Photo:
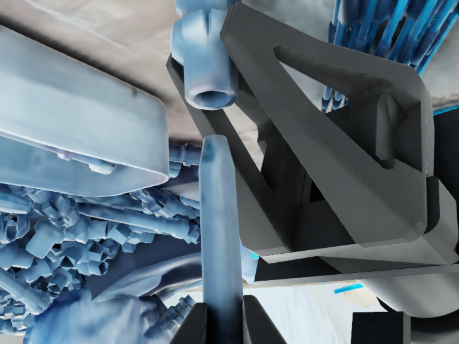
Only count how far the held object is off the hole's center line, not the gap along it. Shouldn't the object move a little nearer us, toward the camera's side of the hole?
Yes
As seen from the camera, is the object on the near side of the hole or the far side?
far
